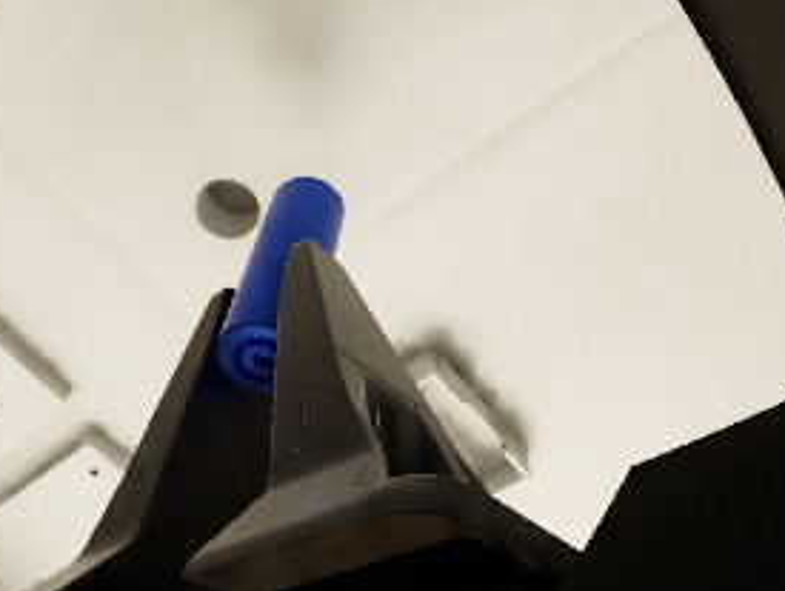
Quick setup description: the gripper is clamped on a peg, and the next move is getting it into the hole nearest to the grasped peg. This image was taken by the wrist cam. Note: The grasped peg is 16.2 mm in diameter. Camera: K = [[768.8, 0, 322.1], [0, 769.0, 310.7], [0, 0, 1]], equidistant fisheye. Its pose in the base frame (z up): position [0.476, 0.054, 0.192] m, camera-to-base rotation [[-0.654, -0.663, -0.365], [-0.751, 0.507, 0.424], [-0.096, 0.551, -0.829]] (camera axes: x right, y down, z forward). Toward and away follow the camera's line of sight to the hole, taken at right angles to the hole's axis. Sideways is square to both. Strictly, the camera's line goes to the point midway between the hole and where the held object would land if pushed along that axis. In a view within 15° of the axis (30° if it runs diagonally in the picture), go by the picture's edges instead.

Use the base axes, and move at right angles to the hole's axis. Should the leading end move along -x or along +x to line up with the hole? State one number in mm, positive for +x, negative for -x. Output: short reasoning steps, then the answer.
Move right ≈ -17.6 mm, along [-0.88, -0.48, 0.00]
Move farther from the camera ≈ 19.8 mm, along [-0.48, 0.88, 0.00]
x: -17.6 × -0.88 + 19.8 × -0.48 = 6.0 mm
=> 6.0

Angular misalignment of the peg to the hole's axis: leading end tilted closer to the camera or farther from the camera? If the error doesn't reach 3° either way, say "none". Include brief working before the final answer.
If it were straight, the peg would be seen about 27° from end-on
It's seen about 33° from end-on
Its back end leans 33 - 27 = 6° farther from the camera, so its leading end points closer to the camera
=> Closer

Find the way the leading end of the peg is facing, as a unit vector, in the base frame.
[0.04, -0.10, -0.99]

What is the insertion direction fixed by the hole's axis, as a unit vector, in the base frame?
[0.00, 0.00, -1.00]

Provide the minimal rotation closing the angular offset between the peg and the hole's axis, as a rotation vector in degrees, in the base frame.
[6, 3, 0]

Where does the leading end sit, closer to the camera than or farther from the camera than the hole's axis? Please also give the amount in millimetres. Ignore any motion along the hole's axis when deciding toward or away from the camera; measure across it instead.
Closer, 19.8 mm

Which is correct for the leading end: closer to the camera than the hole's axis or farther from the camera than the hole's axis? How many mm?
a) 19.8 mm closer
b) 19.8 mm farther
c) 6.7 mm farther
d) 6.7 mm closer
a

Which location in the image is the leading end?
x=308, y=207

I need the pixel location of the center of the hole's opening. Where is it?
x=227, y=209

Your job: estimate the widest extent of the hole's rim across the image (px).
66 px

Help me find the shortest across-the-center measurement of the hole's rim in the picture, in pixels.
58 px

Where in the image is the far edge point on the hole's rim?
x=217, y=236

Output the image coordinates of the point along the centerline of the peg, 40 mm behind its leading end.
x=271, y=327

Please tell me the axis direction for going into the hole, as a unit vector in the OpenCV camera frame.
[0.10, -0.55, 0.83]

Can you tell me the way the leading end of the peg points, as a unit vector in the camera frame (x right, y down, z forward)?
[0.14, -0.63, 0.76]

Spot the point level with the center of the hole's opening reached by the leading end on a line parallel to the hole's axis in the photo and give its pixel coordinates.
x=318, y=167
